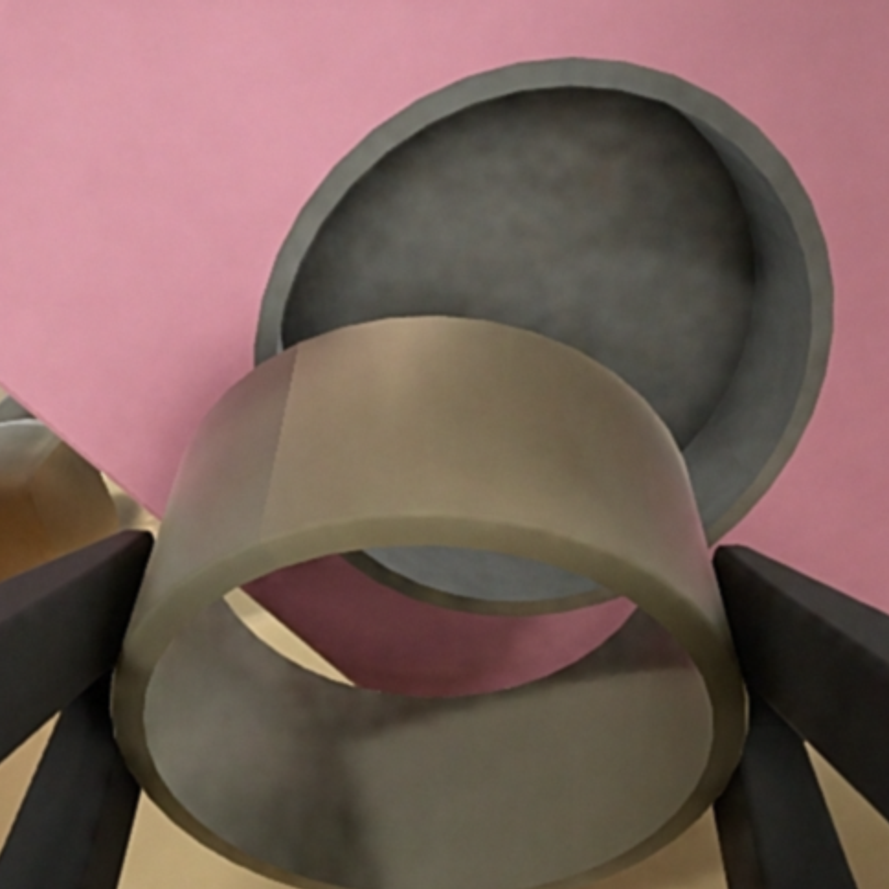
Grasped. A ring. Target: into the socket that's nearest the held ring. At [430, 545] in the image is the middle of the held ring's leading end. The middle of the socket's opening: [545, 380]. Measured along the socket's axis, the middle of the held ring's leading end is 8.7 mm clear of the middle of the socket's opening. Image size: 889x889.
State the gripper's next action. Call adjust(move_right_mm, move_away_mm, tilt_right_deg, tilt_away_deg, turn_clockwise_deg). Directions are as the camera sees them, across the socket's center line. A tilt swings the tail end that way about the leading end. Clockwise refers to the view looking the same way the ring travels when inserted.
adjust(17.2, -10.2, 9, -8, 0)

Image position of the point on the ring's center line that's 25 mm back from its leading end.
[426, 727]

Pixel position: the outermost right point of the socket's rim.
[811, 292]

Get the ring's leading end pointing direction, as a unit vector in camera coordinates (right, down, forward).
[0.04, -0.69, 0.72]

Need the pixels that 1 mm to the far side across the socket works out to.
8.4

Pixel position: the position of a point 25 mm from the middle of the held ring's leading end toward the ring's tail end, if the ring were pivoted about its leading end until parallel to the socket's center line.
[457, 692]

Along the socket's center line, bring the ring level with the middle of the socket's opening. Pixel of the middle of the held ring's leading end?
[423, 506]
